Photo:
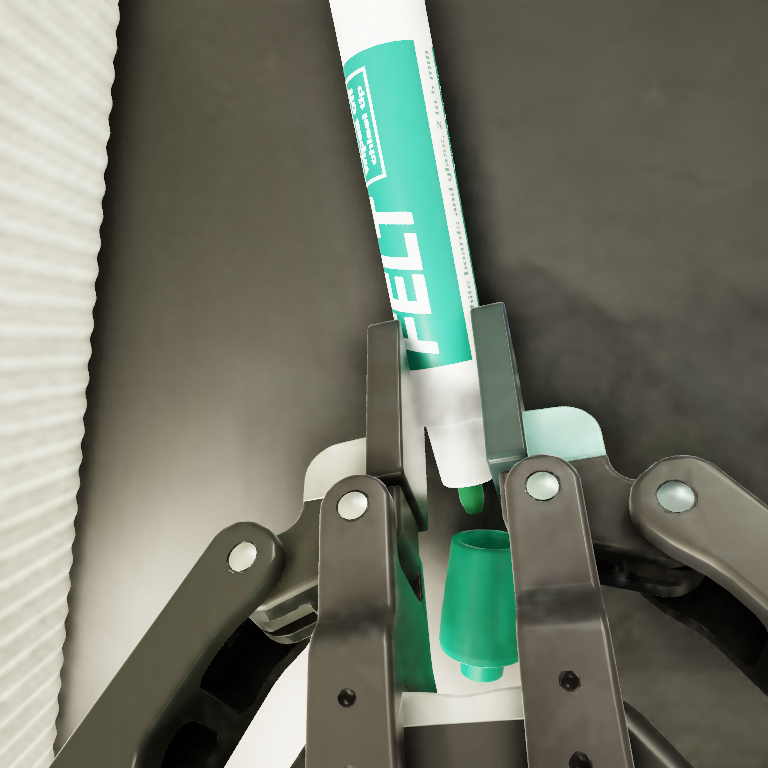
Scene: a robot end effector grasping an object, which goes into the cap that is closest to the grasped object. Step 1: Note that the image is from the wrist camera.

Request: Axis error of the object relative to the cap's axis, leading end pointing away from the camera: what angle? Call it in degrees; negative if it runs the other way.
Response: 3

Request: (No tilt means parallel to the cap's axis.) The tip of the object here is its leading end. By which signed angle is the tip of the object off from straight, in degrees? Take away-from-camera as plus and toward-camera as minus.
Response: +3°

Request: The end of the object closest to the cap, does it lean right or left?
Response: It leans right.

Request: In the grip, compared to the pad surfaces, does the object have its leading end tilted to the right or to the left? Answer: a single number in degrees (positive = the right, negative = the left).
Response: 0

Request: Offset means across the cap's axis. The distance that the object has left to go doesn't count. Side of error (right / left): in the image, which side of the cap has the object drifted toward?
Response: Left

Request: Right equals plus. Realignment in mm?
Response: 3.5 mm

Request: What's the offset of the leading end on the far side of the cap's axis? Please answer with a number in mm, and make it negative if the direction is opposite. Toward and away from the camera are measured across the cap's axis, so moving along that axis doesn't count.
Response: 1.4

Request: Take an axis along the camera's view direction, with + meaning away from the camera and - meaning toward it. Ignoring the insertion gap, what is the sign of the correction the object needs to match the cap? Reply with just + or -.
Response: -
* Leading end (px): (474, 512)
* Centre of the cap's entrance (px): (490, 539)
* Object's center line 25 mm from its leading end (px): (452, 397)
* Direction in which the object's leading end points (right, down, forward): [0.20, 0.98, 0.09]
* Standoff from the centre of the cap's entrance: 5.2 mm
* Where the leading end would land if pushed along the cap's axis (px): (473, 536)
